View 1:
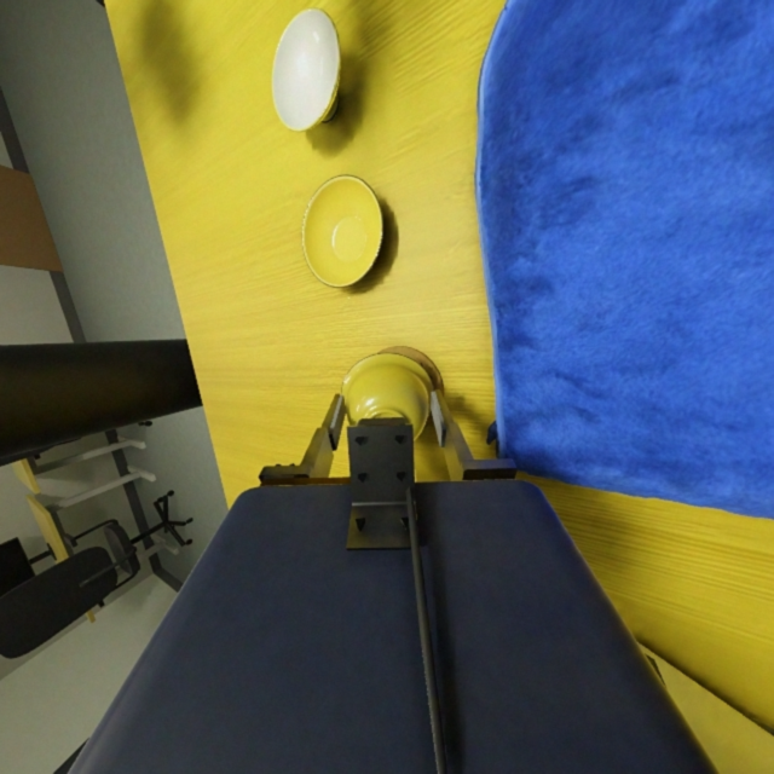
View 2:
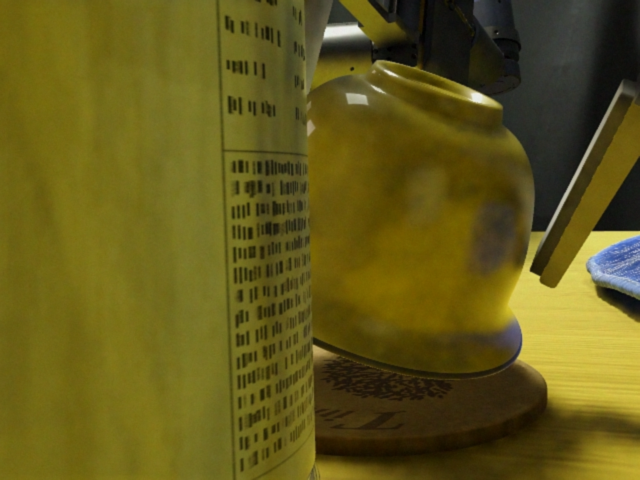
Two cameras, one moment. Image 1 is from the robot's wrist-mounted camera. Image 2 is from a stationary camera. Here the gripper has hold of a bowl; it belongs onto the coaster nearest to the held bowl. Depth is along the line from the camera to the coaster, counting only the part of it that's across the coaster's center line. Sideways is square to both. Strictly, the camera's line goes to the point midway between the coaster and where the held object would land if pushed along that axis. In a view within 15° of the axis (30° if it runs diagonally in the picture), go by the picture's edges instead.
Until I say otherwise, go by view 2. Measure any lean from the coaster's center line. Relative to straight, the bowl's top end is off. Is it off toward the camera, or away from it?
toward

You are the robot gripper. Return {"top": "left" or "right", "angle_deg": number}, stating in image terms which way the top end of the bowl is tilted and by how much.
{"top": "right", "angle_deg": 21}

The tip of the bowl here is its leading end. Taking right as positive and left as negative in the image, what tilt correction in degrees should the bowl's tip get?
21°

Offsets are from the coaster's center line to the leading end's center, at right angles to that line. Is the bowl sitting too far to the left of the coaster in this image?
Yes
